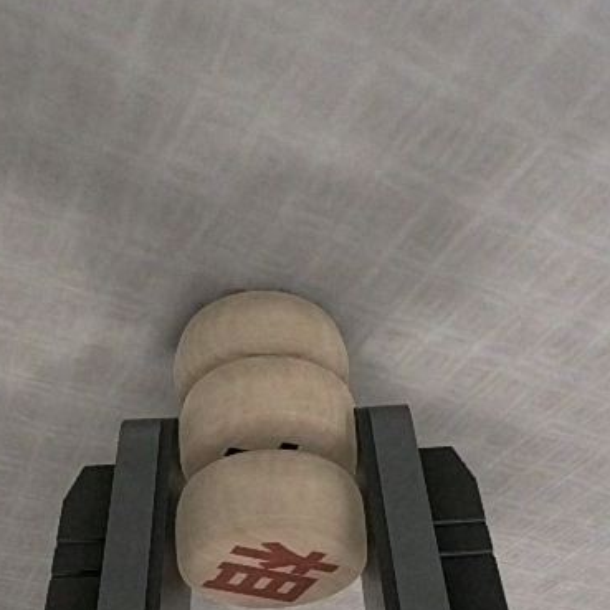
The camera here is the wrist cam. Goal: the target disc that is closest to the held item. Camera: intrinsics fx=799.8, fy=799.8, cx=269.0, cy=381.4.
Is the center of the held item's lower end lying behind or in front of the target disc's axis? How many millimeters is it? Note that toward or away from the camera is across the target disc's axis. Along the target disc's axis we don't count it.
2.5 mm behind

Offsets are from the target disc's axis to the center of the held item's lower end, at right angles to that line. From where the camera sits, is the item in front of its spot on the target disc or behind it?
behind

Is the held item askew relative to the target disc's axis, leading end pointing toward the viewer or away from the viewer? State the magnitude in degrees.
1.0 degrees away

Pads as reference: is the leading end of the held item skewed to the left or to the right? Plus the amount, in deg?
0.4 degrees left
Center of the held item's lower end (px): (269, 496)
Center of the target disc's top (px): (271, 472)
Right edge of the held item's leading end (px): (359, 492)
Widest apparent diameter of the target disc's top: 177 px
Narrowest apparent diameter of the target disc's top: 96 px
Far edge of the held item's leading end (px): (271, 540)
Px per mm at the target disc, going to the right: 7.7
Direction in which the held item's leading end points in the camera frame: [-0.04, -0.76, 0.64]
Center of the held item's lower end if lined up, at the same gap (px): (271, 486)
